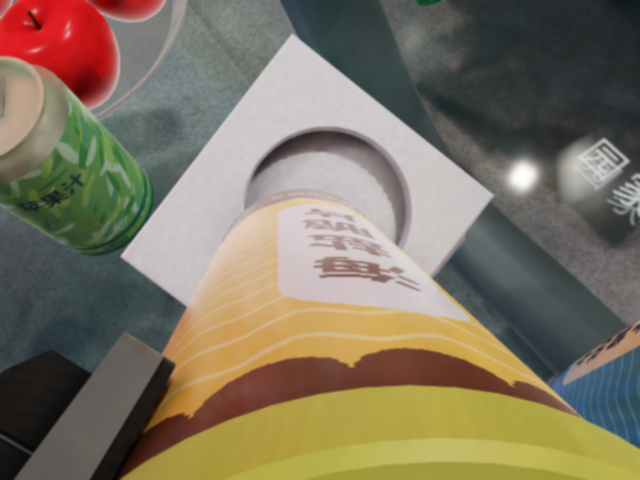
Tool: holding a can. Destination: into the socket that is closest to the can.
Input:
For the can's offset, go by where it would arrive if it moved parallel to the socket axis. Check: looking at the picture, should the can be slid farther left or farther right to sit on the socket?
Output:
Farther right
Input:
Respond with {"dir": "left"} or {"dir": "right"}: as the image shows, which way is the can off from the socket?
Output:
{"dir": "left"}
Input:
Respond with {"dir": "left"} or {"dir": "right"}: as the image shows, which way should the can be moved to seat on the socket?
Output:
{"dir": "right"}
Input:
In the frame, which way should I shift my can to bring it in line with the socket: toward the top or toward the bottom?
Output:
top
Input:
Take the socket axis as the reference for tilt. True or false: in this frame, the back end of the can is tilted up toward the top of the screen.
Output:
False
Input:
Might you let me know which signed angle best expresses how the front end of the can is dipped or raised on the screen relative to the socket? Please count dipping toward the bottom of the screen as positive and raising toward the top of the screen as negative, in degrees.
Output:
-7°
